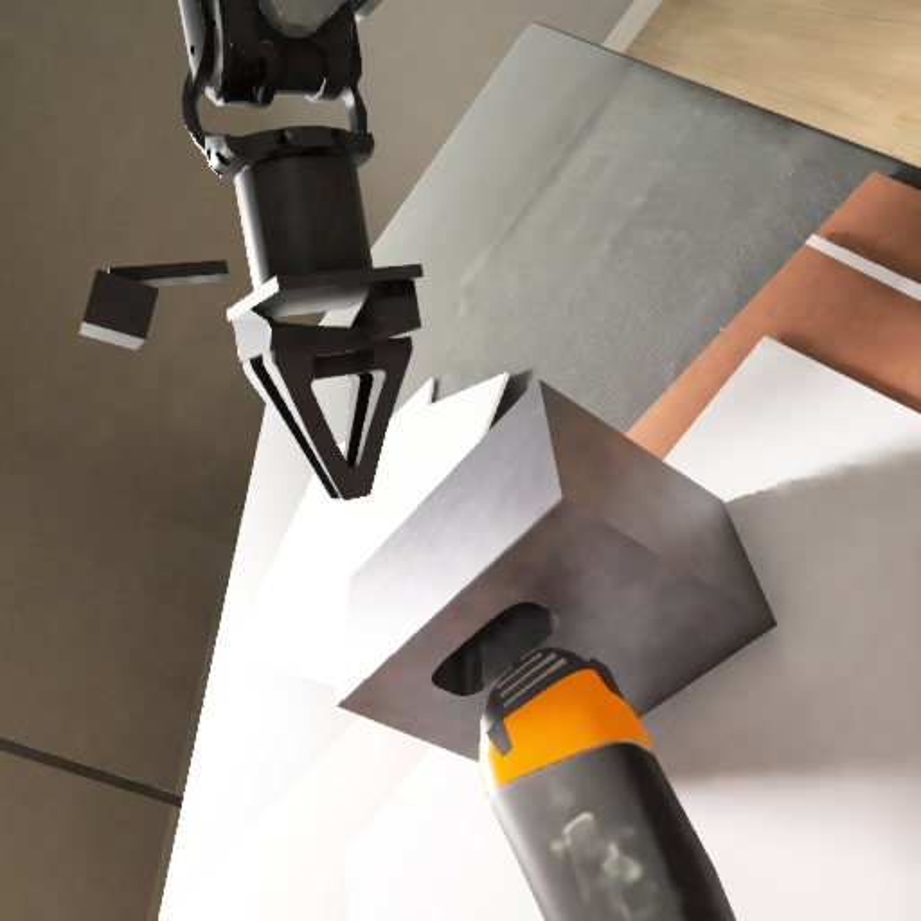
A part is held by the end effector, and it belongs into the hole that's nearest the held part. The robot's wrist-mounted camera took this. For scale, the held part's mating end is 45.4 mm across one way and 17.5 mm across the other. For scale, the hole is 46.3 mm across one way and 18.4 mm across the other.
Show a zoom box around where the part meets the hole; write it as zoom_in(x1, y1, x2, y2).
zoom_in(260, 401, 780, 921)
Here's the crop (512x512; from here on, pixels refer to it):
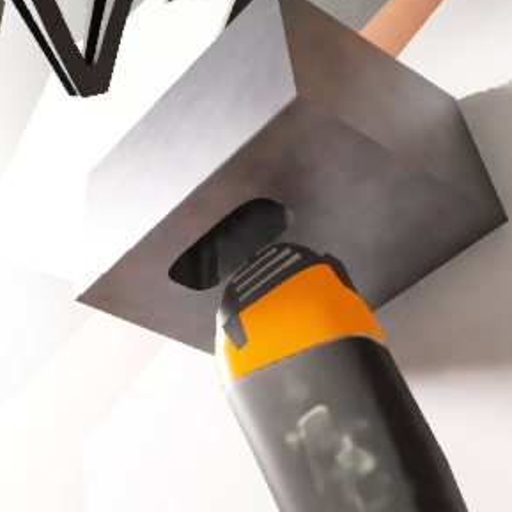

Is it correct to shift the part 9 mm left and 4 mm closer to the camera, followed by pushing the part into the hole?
Not yet. Swing the part's tail end 12° left, pivoting on its leading end. Turn it 9° counterclockwise, as seen from its tail end. Then make that move, and guide it straight in.

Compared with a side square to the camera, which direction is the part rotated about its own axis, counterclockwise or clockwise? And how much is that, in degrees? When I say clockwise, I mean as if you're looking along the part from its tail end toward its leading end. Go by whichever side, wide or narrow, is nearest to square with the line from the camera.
27° counterclockwise

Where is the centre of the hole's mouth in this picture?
[228, 246]

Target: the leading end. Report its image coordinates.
[262, 267]

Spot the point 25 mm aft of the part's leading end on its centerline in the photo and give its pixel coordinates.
[290, 339]

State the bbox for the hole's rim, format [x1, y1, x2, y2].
[168, 197, 293, 290]

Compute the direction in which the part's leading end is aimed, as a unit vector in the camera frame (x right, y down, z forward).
[-0.24, -0.56, 0.79]

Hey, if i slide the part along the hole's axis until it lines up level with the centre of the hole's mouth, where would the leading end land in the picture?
[260, 251]

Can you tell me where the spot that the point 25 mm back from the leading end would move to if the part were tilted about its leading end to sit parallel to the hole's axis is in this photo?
[271, 344]
